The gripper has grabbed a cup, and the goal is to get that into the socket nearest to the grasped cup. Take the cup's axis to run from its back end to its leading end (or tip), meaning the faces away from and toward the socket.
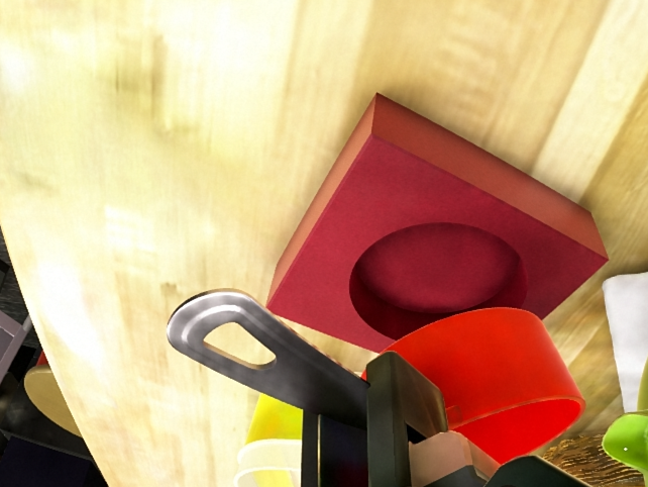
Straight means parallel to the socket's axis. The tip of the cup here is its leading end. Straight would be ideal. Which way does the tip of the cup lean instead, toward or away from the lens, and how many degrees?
Toward the lens, 10°
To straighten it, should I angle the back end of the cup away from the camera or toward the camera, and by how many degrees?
Toward the camera, 10 degrees
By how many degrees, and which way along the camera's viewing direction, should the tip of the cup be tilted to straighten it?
10° away from the camera
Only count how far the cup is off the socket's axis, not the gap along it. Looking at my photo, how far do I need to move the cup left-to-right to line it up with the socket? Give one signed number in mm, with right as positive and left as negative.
-3.9 mm
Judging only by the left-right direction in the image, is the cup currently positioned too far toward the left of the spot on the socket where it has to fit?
No
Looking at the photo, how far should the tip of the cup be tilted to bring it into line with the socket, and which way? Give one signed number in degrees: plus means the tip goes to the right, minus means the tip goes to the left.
16°
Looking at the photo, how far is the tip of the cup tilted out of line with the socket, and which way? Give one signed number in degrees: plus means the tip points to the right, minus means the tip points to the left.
-16°
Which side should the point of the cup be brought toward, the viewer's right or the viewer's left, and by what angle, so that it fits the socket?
The viewer's right, 16°
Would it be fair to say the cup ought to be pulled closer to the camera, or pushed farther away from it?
pushed
